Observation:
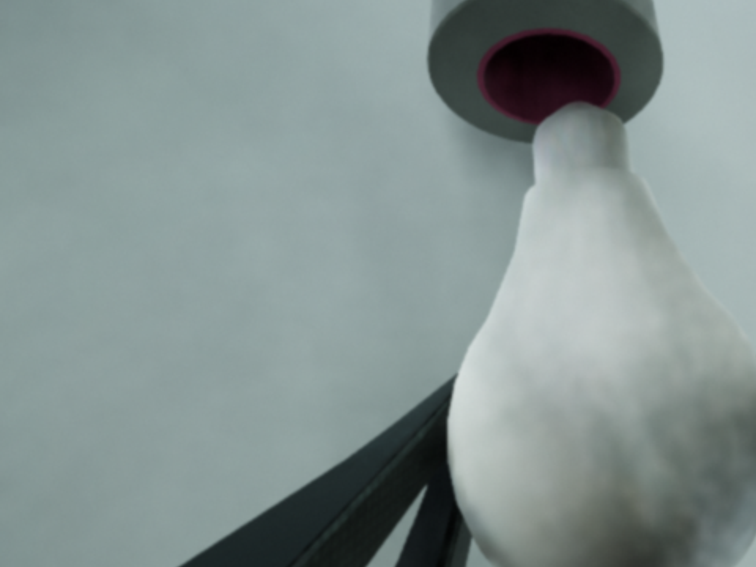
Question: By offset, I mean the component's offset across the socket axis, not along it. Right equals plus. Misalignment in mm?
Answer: 6.9 mm

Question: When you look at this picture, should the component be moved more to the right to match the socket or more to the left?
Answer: left

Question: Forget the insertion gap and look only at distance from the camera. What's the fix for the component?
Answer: Move it toward the camera.

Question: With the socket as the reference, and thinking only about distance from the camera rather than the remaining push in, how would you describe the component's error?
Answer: Further from the camera than the target

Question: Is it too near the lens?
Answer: No
